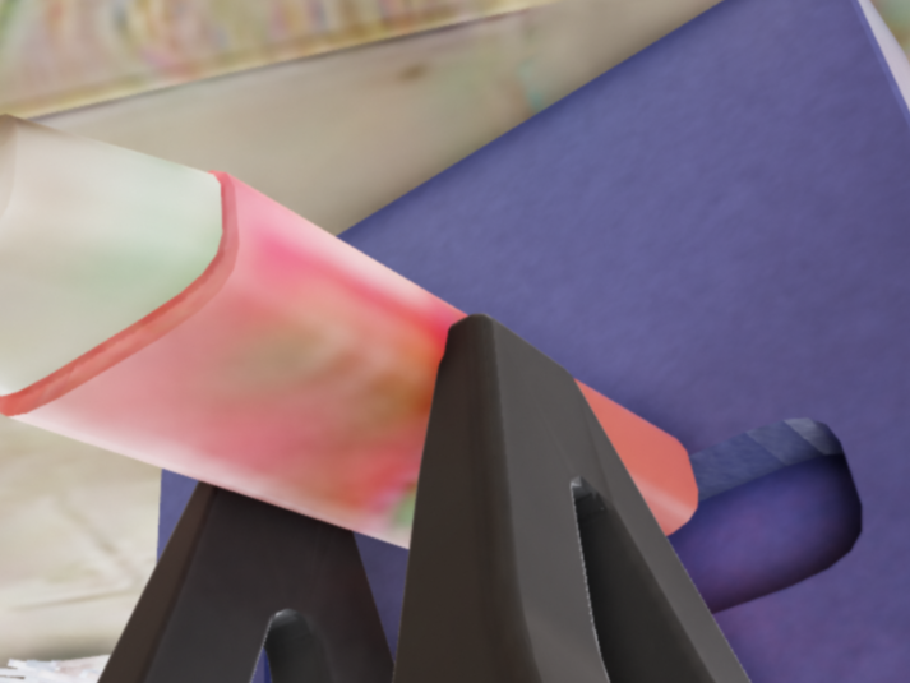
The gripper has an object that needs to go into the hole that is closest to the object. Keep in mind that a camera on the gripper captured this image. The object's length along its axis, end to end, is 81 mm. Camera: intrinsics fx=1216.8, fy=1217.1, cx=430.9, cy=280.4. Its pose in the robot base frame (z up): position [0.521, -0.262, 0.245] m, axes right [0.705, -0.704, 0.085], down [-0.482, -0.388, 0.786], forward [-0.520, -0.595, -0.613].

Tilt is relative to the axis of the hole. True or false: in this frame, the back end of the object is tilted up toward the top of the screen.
False
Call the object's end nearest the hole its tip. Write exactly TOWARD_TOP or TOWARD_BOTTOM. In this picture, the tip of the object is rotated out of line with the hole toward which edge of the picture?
TOWARD_TOP
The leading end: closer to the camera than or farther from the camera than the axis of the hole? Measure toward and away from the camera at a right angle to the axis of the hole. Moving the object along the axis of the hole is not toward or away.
Farther
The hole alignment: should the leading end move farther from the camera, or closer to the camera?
Closer
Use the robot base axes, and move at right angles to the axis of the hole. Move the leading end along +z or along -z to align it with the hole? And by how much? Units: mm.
5.2 mm +z
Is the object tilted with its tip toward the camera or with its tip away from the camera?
It's tilted 5° with its tip away from the camera.
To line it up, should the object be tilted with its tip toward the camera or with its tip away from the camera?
Tilt it 5° with its tip toward the camera.
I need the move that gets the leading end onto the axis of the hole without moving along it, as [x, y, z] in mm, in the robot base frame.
[11.7, -1.3, 5.2]
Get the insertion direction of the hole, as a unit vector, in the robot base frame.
[-0.11, -0.99, 0.00]
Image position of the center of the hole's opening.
(712, 527)
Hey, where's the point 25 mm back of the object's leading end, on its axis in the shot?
(458, 452)
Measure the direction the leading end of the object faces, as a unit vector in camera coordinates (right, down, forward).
[0.59, 0.36, 0.72]
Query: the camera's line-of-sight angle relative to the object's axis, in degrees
32
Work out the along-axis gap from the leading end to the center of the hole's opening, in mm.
3.2
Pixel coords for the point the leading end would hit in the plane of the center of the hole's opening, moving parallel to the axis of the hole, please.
(607, 521)
